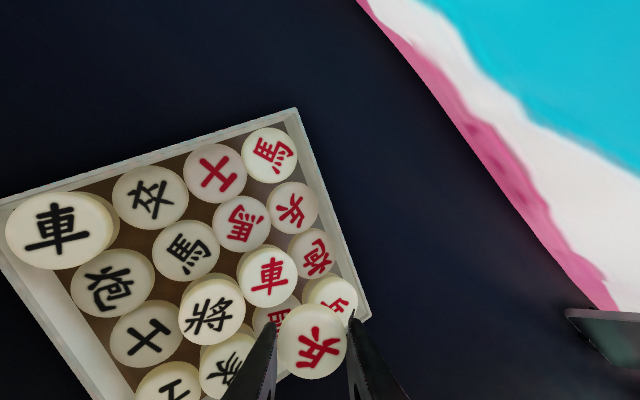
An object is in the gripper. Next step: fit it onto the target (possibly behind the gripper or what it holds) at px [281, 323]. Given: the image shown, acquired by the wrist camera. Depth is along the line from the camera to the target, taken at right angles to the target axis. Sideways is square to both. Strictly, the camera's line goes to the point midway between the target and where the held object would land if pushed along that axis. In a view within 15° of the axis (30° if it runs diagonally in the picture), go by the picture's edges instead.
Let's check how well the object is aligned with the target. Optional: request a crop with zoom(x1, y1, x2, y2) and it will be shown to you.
zoom(210, 210, 380, 380)
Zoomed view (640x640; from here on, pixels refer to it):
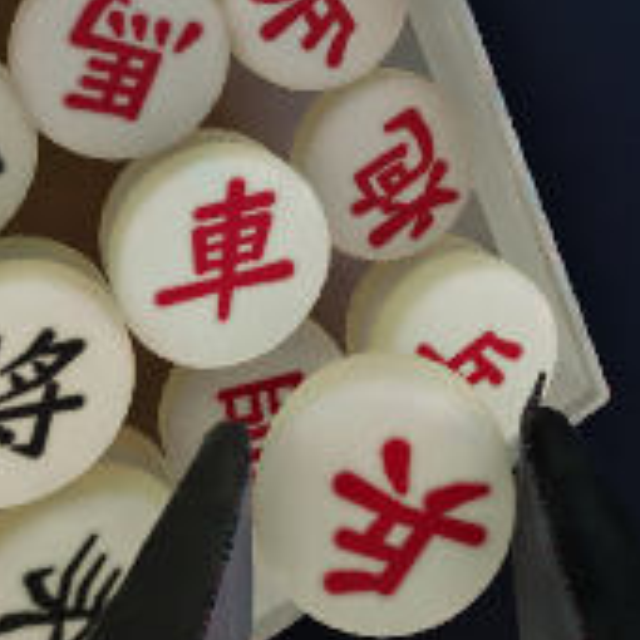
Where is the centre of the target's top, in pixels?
(268, 427)
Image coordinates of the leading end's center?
(384, 465)
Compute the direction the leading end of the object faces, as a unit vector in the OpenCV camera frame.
[-0.02, -0.04, 1.00]
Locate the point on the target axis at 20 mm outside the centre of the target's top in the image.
(313, 514)
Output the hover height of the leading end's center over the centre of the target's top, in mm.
29.4
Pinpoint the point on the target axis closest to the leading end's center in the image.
(340, 566)
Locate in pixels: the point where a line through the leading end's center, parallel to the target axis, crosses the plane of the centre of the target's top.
(304, 348)
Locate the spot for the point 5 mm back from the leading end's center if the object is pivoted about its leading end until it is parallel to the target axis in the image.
(402, 491)
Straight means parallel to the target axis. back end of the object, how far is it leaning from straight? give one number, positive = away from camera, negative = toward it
-13°
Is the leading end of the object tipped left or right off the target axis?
right
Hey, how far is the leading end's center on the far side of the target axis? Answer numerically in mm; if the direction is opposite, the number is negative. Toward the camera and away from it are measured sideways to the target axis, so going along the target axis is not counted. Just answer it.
-6.5
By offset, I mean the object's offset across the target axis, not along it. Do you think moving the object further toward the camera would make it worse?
Yes
